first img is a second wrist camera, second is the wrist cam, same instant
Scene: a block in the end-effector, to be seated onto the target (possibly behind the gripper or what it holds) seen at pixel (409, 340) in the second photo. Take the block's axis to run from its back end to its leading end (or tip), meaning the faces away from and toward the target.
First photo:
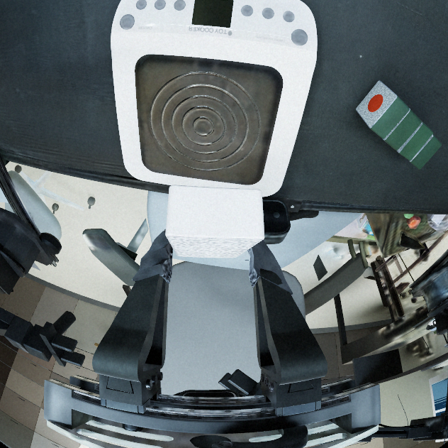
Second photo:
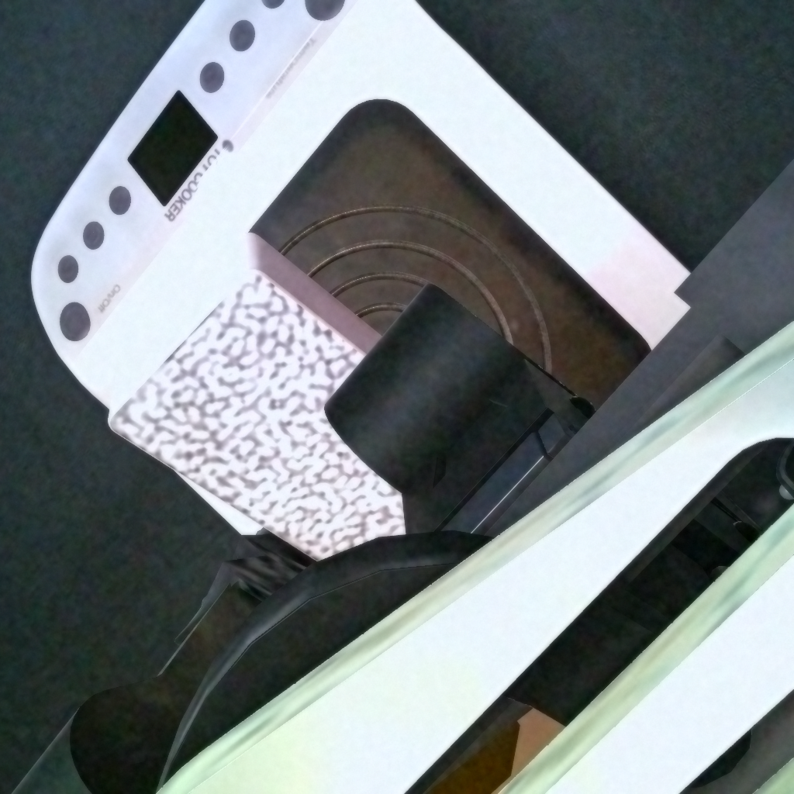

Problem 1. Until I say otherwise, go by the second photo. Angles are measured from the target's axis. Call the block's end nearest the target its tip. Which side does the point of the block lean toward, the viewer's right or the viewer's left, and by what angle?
The viewer's left, 23°

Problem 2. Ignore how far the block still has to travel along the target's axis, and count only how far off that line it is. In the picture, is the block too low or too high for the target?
It's too high in the picture.

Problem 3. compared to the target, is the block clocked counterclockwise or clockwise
clockwise

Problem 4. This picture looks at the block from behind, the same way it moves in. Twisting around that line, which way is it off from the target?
Clockwise.

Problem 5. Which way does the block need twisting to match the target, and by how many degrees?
Counterclockwise, 2°

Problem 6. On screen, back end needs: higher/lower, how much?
Higher, 11°

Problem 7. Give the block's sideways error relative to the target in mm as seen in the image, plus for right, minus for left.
+2.8 mm
